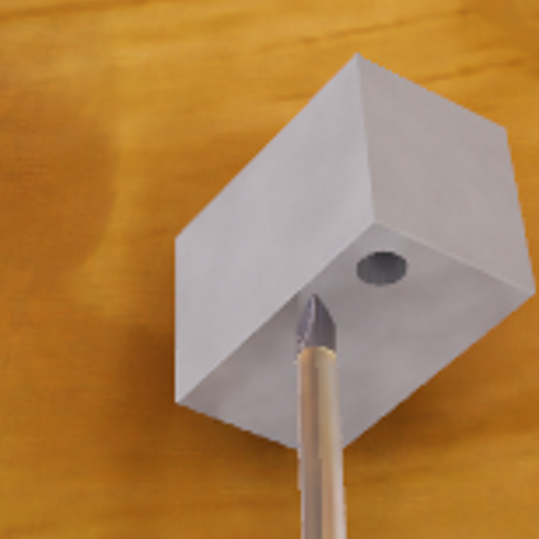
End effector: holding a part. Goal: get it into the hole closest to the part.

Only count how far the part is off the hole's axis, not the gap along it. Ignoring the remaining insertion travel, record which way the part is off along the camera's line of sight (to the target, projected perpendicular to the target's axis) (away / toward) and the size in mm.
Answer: Away, 1.4 mm

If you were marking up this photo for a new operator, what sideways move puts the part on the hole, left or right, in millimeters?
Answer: Right, 8.8 mm

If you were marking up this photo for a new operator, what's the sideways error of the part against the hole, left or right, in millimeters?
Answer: Left, 8.8 mm
